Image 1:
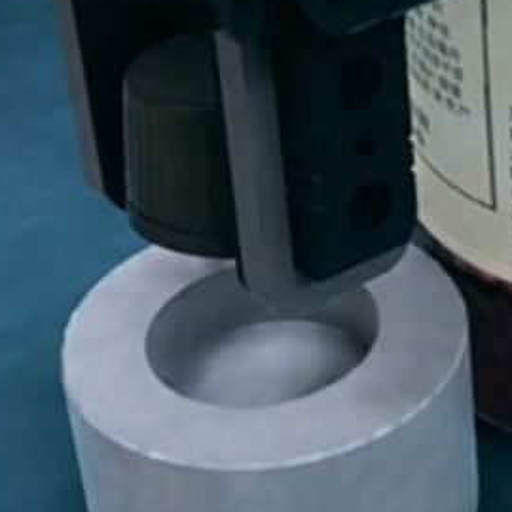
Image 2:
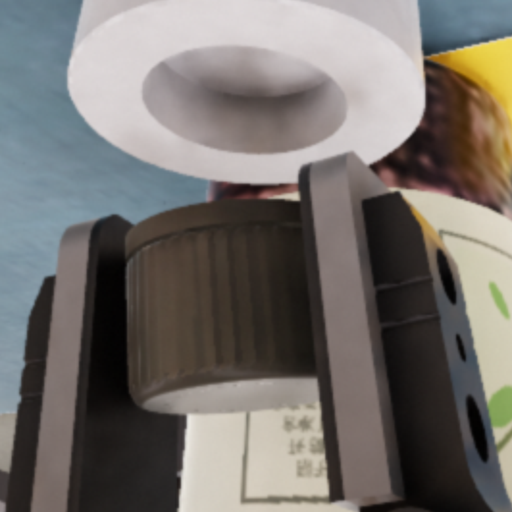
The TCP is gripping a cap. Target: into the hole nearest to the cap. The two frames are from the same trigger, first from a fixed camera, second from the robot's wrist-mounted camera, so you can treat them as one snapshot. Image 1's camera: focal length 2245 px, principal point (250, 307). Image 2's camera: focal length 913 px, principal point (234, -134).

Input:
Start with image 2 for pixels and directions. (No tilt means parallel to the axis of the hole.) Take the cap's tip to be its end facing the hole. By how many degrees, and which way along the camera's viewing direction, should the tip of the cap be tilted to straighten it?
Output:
7° away from the camera
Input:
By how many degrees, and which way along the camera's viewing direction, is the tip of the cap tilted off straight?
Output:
7° toward the camera
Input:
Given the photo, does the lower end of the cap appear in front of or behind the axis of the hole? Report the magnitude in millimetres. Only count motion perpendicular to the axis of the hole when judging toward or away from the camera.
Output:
0 mm
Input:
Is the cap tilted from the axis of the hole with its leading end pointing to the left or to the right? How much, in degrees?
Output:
Left, 9 degrees
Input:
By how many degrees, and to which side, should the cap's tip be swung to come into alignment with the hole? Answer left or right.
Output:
9 degrees, right
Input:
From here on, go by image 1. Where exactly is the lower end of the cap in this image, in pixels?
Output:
(243, 207)
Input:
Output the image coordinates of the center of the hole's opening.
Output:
(262, 330)
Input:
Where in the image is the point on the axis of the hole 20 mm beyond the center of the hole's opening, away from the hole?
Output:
(246, 208)
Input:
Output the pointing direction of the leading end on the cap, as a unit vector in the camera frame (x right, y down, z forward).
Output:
[0.01, 0.89, 0.46]
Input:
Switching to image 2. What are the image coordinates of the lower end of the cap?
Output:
(234, 234)
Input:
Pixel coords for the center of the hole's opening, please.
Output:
(244, 104)
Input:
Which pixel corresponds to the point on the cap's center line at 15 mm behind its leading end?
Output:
(244, 354)
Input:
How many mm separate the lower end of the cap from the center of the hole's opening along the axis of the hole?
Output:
20 mm
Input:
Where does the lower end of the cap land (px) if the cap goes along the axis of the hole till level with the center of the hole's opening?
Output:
(243, 102)
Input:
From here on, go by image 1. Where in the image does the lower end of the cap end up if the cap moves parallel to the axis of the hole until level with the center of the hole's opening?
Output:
(259, 331)
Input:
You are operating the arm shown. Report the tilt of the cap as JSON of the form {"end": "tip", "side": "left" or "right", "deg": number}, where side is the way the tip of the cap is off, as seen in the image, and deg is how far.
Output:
{"end": "tip", "side": "left", "deg": 6}
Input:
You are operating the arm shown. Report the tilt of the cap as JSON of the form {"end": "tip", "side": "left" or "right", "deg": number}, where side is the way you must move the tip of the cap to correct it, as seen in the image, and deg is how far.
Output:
{"end": "tip", "side": "right", "deg": 6}
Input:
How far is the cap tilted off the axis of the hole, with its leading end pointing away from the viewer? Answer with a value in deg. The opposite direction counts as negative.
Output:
-9
